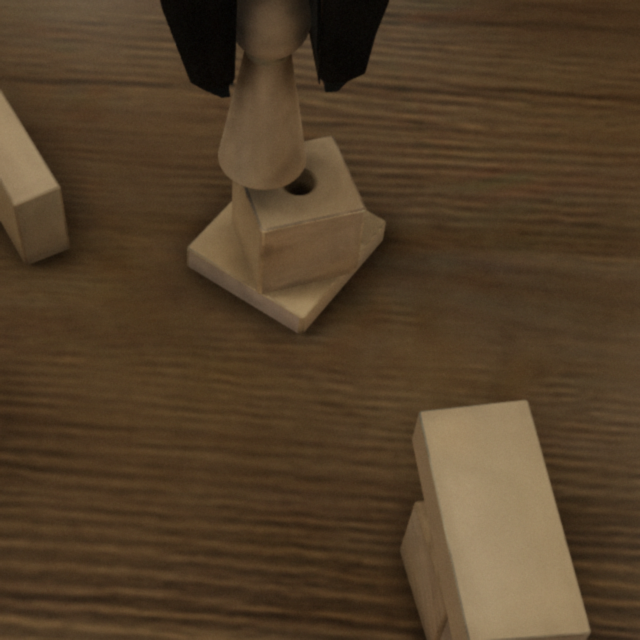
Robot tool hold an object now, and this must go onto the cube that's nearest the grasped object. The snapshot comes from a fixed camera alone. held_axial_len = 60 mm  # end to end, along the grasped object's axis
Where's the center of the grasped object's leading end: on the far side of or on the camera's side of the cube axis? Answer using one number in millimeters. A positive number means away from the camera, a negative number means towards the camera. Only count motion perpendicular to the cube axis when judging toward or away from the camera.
0.4
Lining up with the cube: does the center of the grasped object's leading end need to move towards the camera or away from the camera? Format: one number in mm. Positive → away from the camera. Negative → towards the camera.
-0.4
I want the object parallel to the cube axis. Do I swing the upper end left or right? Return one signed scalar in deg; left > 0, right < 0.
1
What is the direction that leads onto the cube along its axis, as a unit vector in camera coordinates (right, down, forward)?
[-0.07, 0.57, 0.82]
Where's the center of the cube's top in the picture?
[298, 181]
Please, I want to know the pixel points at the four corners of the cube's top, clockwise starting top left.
[231, 154], [333, 133], [367, 209], [261, 232]
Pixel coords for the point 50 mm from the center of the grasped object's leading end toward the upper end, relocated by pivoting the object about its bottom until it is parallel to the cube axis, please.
[267, 20]
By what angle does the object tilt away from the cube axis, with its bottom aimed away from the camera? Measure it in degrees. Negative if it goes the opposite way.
-1
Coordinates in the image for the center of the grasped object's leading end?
[262, 158]
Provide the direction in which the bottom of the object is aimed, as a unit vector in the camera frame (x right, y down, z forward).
[-0.08, 0.58, 0.81]
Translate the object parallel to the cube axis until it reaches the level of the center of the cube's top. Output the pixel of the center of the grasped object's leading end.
[261, 178]
